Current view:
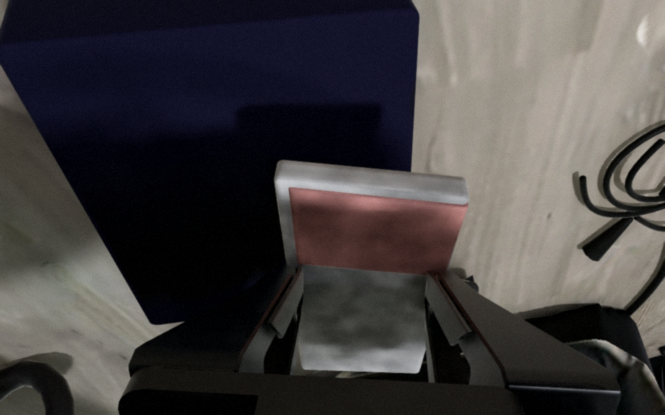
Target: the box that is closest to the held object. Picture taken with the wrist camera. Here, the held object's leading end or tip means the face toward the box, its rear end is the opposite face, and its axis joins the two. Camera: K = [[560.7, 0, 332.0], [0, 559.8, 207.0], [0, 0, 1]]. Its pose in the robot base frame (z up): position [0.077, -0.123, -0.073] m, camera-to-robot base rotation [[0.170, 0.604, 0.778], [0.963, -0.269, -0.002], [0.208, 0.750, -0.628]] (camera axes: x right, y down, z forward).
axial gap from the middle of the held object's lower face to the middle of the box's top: 48 mm
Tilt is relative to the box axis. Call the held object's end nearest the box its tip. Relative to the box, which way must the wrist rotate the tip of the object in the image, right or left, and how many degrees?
Left, 15 degrees
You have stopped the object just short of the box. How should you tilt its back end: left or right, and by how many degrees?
Right, 15°
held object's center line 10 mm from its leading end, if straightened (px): [377, 300]
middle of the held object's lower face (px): [369, 274]
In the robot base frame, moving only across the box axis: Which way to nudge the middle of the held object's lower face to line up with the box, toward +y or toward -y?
-y
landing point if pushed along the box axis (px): [338, 170]
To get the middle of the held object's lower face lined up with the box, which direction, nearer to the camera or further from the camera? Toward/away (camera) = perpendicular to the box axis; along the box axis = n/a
further
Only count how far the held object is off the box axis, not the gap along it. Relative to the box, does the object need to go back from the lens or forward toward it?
Back from the lens, 13 mm.
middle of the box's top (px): [265, 210]
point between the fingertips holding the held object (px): [365, 282]
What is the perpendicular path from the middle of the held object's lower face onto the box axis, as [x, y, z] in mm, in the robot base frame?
[10.8, -31.9, 0.0]
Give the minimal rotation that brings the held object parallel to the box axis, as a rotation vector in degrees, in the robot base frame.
[-15, 7, 0]
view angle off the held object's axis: 52°
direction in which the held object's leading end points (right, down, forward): [0.07, -0.71, 0.70]
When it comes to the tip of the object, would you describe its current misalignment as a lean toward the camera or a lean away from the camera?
Away
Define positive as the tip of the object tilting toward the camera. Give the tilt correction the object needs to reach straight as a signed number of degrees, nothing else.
6
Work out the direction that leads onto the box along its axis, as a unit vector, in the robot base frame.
[0.00, 0.00, -1.00]
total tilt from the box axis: 17°
